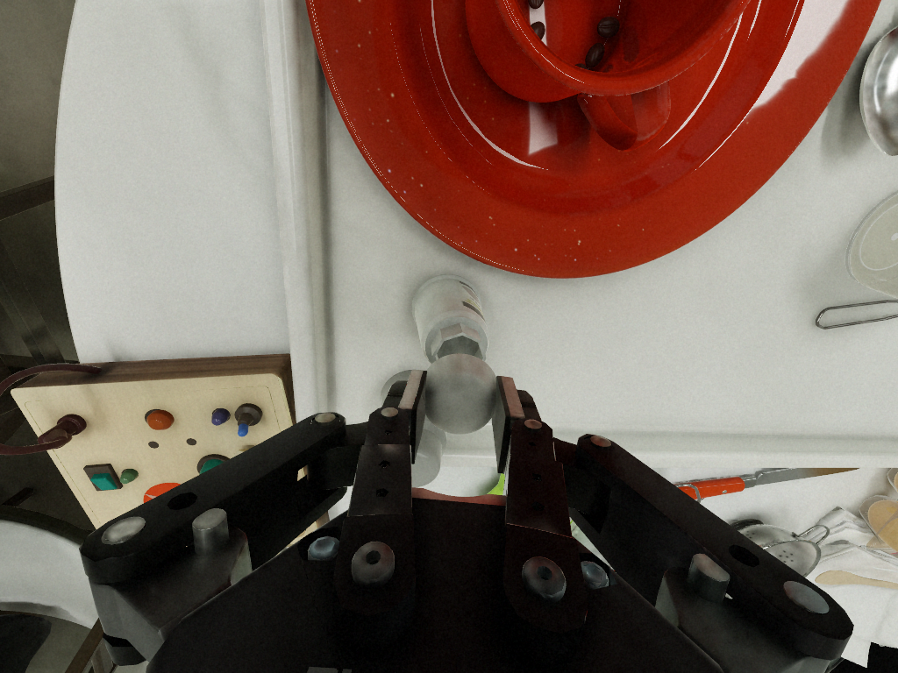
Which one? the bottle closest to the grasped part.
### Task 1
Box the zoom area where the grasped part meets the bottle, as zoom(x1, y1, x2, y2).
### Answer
zoom(370, 300, 520, 450)
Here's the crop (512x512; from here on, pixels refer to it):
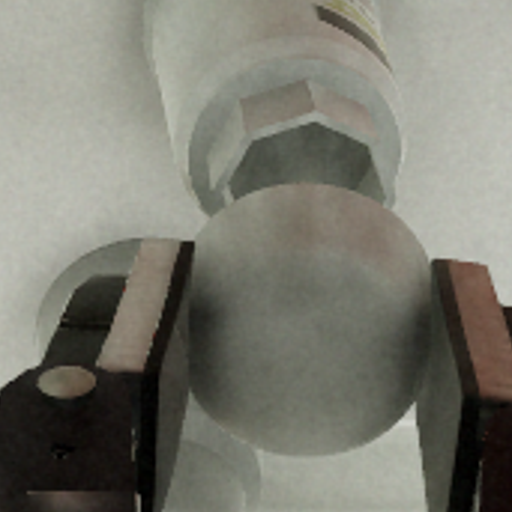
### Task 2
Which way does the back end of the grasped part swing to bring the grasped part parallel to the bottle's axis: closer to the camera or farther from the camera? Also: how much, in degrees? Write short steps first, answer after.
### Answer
Leading end at (306, 297)
10 mm back along its center line: (304, 342)
If it were straight, that would be at (316, 344)
The difference has a component of 4.2 px closer to the camera
At about 6.88 px/mm, that's 4.2 / 6.88 = 0.6 mm
Its back end leans asin(0.6 / 10) = 3° that way, so its leading end points farther from the camera
Answer: Farther, 3°
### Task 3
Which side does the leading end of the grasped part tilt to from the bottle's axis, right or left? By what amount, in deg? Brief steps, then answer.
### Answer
Leading end at (306, 297)
10 mm back along its center line: (304, 342)
If it were straight, that would be at (316, 344)
The difference has a component of 11.7 px left
At about 8.46 px/mm, that's 11.7 / 8.46 = 1.4 mm
Its back end leans asin(1.4 / 10) = 8° that way, so its leading end points right
Answer: Right, 8°
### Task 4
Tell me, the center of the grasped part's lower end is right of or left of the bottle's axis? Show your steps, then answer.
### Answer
Leading end at (306, 297), bottle at (304, 195)
Gap along the axis ≈ 23.3 mm
Pushed straight on, it lands at (286, 206)
Its miss has a component of 20.7 px left
Scale that way ≈ 7.06 px/mm
Offset = 20.7 / 7.06 = 2.9 mm
Answer: Left
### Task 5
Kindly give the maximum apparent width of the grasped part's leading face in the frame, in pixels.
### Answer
257 px
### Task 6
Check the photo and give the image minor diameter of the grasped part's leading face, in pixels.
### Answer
218 px
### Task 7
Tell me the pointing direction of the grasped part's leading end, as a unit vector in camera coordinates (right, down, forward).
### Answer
[0.05, -0.41, 0.91]
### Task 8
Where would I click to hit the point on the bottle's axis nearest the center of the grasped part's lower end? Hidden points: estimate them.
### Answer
(327, 285)
